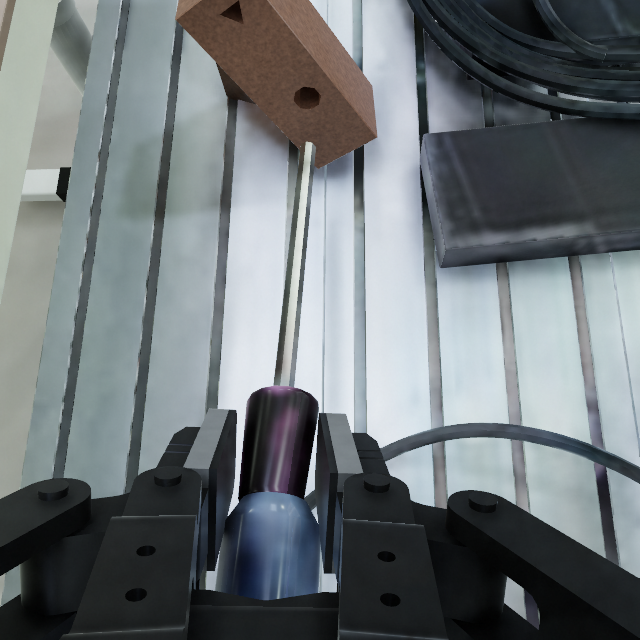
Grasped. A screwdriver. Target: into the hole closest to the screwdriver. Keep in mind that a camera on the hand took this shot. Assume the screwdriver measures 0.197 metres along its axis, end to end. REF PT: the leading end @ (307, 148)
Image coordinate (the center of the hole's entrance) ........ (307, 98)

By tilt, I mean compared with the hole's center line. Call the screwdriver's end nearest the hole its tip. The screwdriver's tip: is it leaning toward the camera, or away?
away

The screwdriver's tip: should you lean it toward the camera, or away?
toward

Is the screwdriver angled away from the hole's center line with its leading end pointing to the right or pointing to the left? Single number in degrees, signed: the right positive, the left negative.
4.2

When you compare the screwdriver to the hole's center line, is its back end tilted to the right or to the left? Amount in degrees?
Left, 4.2°
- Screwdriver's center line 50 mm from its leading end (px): (297, 254)
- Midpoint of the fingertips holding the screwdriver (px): (275, 458)
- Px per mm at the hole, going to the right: 2.6
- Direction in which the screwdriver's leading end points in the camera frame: [0.05, -0.82, 0.57]
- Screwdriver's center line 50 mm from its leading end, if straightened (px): (309, 258)
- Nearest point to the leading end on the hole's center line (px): (307, 149)
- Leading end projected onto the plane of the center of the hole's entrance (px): (307, 97)
